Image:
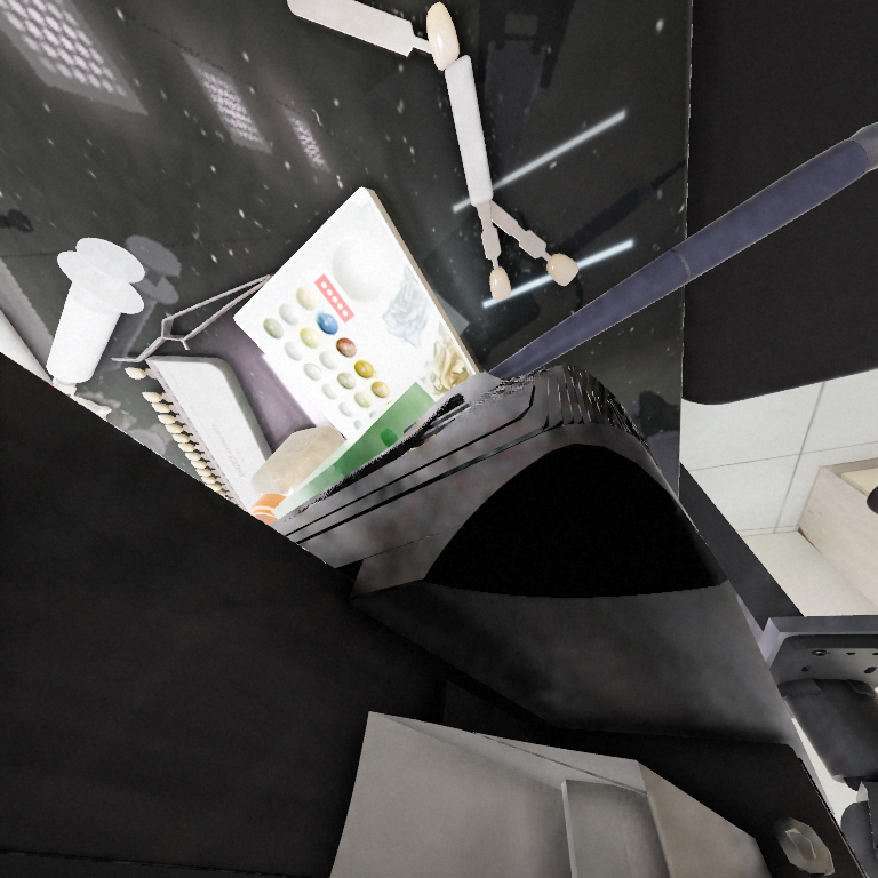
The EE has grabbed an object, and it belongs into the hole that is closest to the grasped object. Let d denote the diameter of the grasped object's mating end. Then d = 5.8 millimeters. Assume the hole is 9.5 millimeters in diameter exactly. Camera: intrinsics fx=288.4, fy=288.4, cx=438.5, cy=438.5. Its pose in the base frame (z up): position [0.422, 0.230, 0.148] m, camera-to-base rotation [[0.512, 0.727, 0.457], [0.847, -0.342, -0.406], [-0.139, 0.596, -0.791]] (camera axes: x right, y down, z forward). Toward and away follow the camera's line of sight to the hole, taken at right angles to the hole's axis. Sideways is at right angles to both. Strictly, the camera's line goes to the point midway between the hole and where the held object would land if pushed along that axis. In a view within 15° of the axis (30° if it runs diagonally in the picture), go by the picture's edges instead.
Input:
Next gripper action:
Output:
Swing the object's back end 3° up in the image and 3° towards the camera, pivoting on its leading end. Shift the object 2.7 mm up in the image and 4.8 mm towards the camera. Then push it straight in.
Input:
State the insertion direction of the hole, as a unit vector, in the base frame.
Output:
[0.19, -0.98, 0.00]
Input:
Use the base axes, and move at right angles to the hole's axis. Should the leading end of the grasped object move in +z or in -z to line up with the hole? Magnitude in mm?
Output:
3.6 mm +z
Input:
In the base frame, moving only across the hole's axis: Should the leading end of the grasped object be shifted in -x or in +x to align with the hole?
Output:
-x
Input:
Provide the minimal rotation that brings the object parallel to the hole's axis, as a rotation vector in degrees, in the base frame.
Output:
[2, 0, 4]
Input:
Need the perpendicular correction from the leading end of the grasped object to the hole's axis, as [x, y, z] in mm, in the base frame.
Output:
[-4.1, -0.8, 3.6]
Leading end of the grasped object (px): (405, 435)
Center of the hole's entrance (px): (389, 438)
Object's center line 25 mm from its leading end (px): (456, 404)
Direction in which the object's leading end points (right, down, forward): [-0.78, 0.45, 0.44]
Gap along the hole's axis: 3.6 mm
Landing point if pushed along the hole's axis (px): (399, 439)
